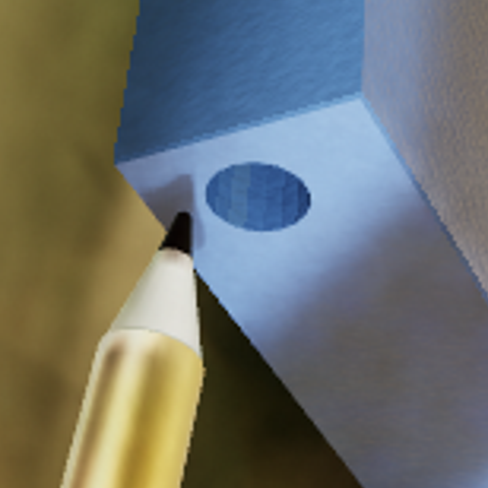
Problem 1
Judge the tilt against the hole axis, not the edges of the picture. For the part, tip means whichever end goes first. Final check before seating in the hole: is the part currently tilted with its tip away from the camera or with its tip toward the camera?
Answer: It is tilted with its tip 5° toward the camera.
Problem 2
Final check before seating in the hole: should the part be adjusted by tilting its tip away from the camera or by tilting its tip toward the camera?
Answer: It should be adjusted by tilting its tip 5° away from the camera.
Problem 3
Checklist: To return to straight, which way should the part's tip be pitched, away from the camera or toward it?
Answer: The tip should be pitched 5° away from the camera.
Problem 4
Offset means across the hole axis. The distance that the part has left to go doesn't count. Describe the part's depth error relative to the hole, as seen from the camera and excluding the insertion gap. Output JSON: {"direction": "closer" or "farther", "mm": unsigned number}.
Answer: {"direction": "closer", "mm": 5.0}
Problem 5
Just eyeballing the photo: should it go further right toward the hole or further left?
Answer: It should go further right.
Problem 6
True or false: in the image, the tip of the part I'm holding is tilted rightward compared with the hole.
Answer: True
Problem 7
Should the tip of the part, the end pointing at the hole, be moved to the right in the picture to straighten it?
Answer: No
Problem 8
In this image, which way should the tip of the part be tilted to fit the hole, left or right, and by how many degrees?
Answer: Left, 5 degrees
